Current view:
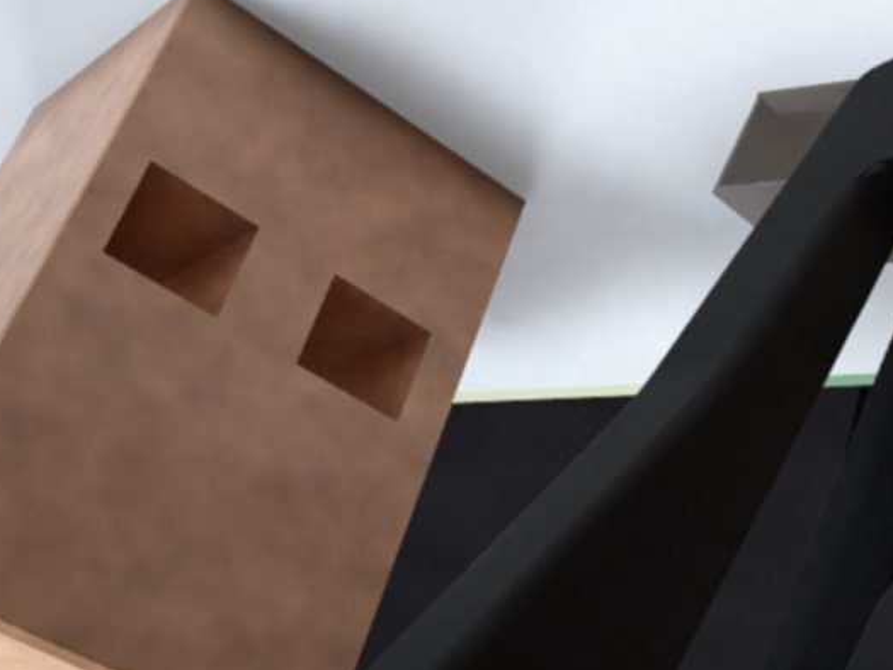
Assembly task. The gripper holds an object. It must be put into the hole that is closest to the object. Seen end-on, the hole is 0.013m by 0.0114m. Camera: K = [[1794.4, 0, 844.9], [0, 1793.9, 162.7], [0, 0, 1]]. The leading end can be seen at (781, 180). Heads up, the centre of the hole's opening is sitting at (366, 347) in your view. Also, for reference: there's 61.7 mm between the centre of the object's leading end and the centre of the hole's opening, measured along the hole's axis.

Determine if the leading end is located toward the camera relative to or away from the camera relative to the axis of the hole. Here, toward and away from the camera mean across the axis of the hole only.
Away

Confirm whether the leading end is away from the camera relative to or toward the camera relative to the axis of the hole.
Away

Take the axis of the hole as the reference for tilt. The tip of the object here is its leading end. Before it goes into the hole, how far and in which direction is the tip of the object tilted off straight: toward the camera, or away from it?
10° away from the camera

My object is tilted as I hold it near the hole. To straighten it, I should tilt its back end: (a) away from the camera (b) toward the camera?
a

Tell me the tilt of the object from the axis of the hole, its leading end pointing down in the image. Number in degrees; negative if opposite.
-12

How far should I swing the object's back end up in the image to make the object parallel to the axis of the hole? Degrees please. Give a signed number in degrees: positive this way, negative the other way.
12

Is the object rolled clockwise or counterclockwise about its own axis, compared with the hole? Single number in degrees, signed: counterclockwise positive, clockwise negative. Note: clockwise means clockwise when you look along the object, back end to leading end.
0

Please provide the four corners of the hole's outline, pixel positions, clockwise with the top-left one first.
(334, 273), (431, 333), (397, 422), (295, 363)

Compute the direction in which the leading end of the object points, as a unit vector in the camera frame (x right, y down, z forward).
[-0.67, 0.06, 0.74]

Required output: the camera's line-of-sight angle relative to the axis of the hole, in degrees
35°

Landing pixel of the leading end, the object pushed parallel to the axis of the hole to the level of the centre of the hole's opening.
(392, 354)

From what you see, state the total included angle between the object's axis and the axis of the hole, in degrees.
16°
